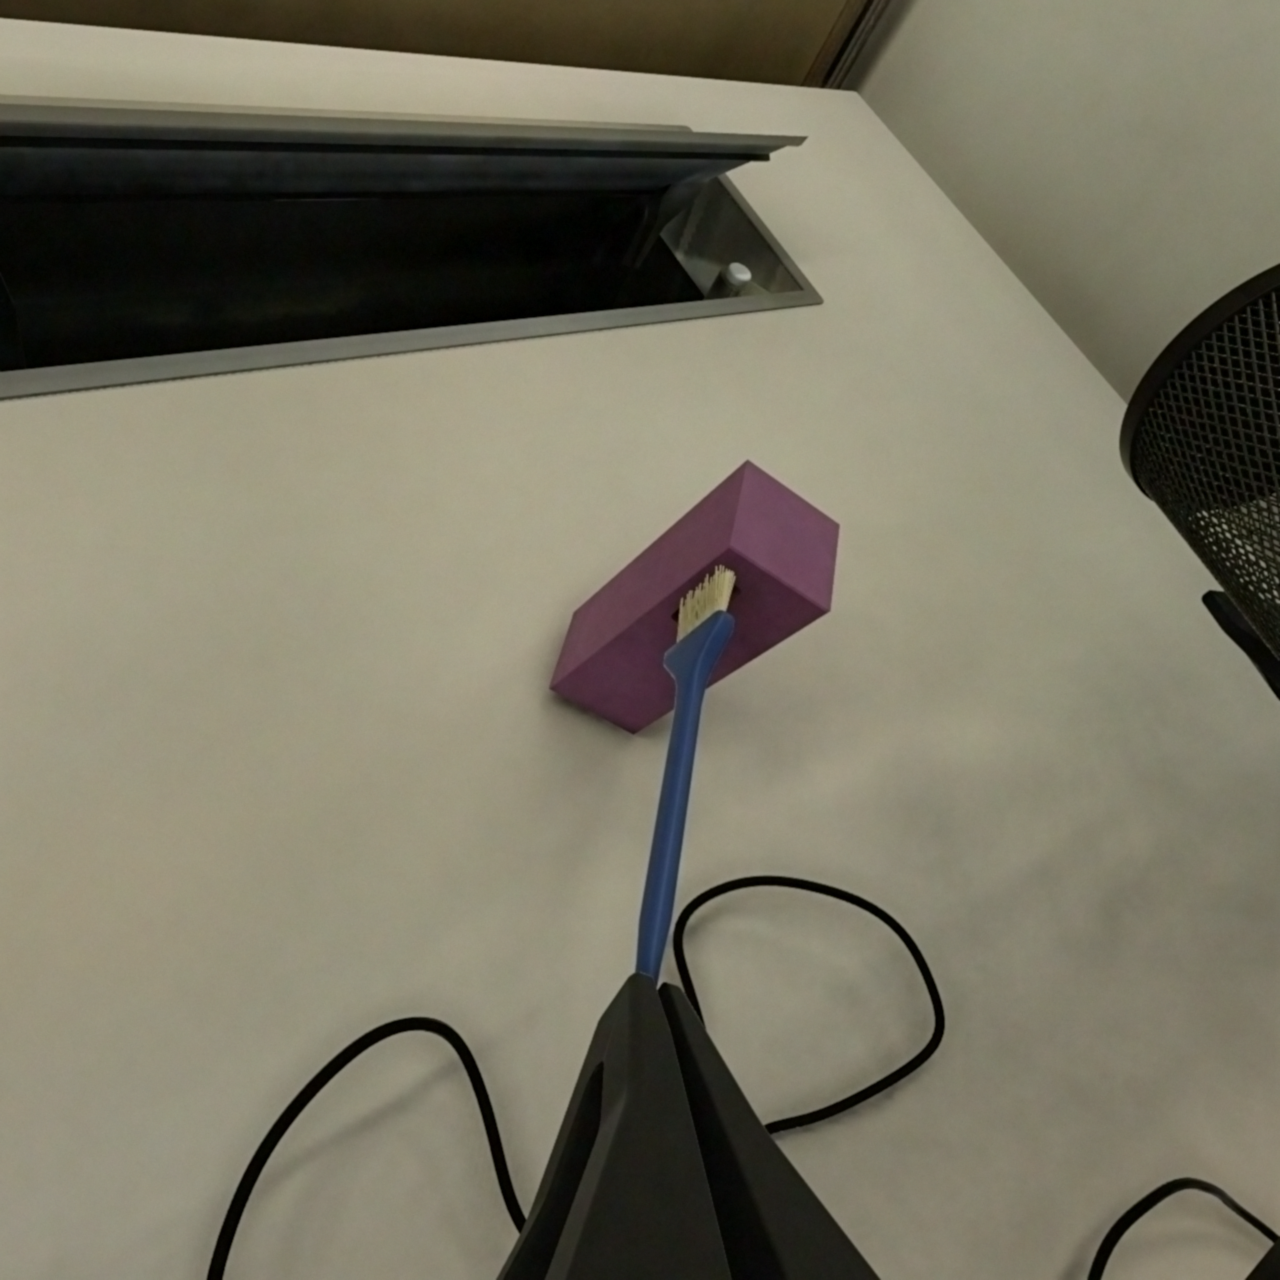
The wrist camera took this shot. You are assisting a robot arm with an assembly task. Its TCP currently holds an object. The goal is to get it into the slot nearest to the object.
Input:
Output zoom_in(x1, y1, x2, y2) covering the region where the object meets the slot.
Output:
zoom_in(410, 330, 960, 880)
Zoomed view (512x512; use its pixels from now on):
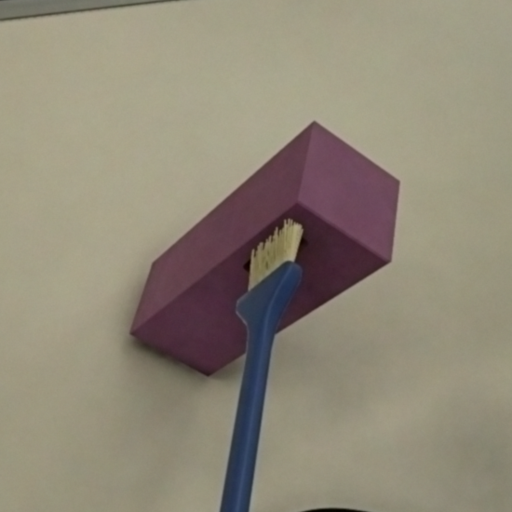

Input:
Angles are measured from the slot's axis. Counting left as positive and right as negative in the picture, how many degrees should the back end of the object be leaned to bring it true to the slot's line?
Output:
2°

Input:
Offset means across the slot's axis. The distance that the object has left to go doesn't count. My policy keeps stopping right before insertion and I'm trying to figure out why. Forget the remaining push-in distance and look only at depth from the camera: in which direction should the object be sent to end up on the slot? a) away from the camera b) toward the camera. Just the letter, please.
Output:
a

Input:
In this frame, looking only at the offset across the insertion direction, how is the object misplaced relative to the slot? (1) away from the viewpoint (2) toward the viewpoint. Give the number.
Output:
2

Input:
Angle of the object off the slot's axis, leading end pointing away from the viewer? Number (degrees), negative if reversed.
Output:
7
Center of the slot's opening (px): (274, 255)
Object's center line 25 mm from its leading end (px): (265, 309)
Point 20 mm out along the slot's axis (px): (262, 311)
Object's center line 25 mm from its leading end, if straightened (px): (259, 315)
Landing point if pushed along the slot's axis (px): (280, 218)
